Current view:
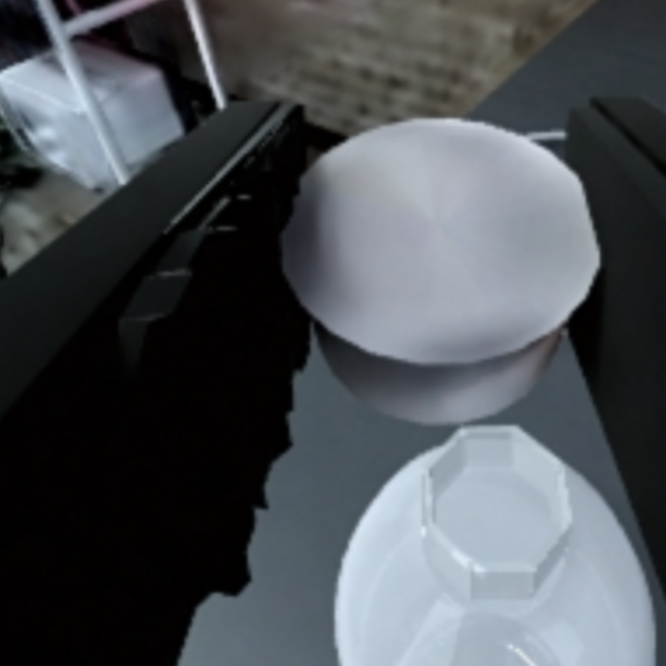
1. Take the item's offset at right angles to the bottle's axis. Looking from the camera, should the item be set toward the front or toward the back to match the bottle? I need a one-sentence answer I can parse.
It should be set toward the front.
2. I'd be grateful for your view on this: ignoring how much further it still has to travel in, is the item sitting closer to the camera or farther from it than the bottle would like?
farther
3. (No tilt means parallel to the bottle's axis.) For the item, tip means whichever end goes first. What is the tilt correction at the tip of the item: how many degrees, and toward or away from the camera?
7° toward the camera
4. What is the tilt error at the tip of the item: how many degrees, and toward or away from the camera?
7° away from the camera
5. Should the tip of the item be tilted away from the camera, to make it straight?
No
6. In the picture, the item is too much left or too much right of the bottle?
Too much left
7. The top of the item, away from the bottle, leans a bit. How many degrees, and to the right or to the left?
3° to the right
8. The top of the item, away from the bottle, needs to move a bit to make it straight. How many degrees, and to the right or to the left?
3° to the left
